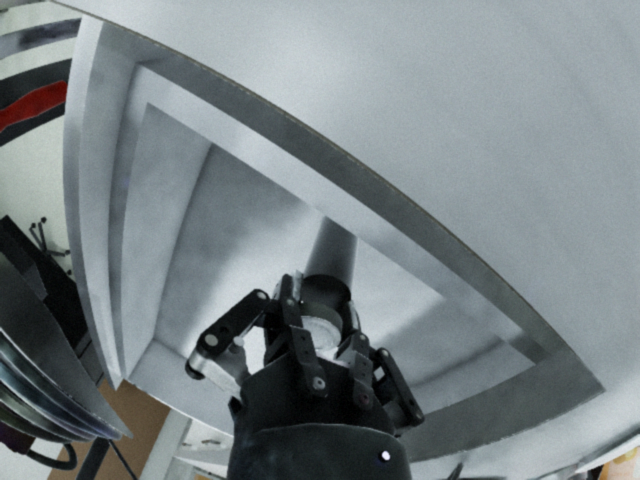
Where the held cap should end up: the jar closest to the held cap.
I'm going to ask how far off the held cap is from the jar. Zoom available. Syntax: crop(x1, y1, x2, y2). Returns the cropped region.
crop(250, 270, 360, 380)
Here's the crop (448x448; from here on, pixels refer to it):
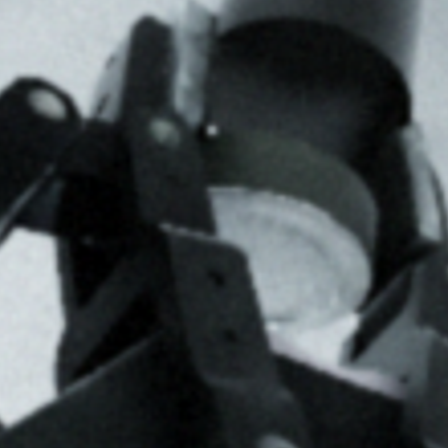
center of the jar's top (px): (301, 100)
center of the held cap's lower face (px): (256, 210)
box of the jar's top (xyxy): [193, 18, 411, 172]
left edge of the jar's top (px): (192, 73)
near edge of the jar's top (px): (321, 21)
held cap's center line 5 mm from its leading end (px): (252, 233)
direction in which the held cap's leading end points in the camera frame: [0.12, -0.58, 0.80]
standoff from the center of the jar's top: 23 mm
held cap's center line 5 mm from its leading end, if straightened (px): (250, 233)
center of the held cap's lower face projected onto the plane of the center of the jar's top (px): (282, 110)

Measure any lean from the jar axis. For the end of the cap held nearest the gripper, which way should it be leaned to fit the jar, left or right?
left

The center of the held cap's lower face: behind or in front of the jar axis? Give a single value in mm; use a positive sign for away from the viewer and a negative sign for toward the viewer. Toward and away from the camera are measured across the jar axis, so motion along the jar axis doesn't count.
4
